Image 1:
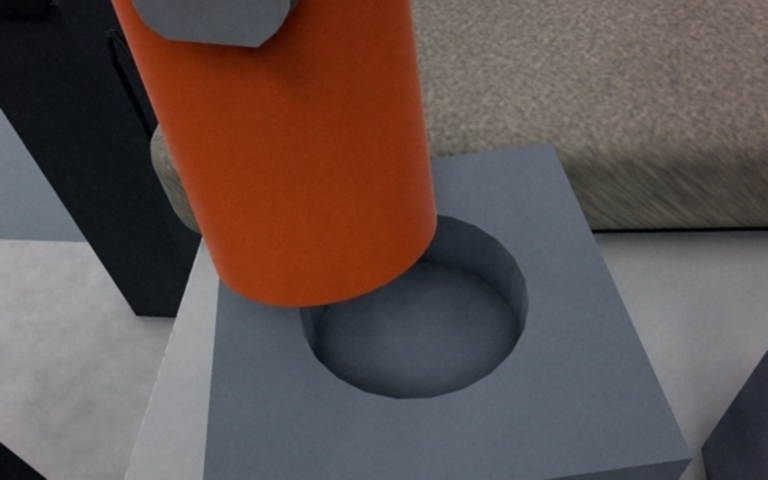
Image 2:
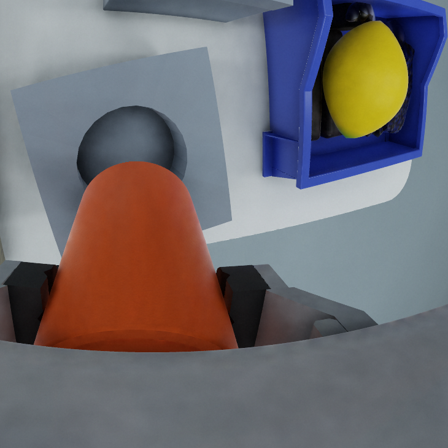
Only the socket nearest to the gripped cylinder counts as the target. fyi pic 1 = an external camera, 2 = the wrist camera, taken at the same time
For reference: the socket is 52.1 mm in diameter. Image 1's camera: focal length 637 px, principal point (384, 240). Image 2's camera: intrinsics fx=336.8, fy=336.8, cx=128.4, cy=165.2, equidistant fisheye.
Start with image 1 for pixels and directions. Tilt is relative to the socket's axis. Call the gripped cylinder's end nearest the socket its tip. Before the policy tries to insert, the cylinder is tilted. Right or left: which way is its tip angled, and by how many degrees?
Right, 2 degrees

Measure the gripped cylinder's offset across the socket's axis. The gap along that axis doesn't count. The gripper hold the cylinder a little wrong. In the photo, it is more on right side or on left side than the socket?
Left side

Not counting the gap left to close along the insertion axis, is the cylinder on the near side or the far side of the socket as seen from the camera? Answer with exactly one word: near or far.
far

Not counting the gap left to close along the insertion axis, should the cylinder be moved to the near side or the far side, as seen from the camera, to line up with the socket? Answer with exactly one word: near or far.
near

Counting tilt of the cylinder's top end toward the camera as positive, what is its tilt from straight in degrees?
-13°
